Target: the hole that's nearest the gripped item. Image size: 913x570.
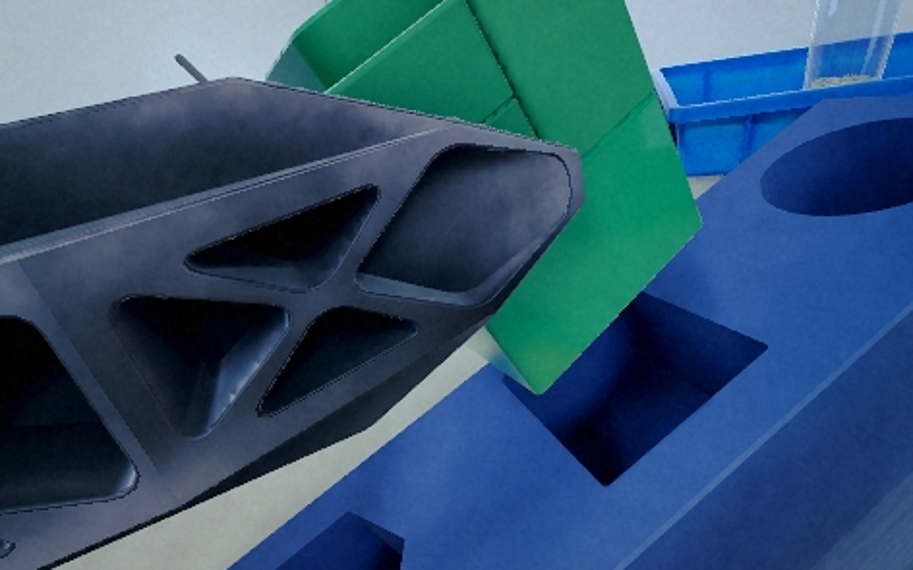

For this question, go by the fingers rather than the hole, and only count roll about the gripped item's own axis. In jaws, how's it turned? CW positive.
-6°
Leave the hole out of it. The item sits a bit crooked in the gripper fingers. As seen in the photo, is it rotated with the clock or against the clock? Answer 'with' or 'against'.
against
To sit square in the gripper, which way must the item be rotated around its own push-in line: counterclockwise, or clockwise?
It must be rotated clockwise, by 6 degrees.
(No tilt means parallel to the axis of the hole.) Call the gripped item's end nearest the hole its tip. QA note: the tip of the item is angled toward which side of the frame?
Right
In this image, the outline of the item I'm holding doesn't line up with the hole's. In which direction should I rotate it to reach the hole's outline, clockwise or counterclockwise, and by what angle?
Clockwise, 6°.
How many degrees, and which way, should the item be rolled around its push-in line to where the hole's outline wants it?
6° clockwise.
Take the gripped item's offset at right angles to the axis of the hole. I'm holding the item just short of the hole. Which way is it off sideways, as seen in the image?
Left.
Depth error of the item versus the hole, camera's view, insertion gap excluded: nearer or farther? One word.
nearer
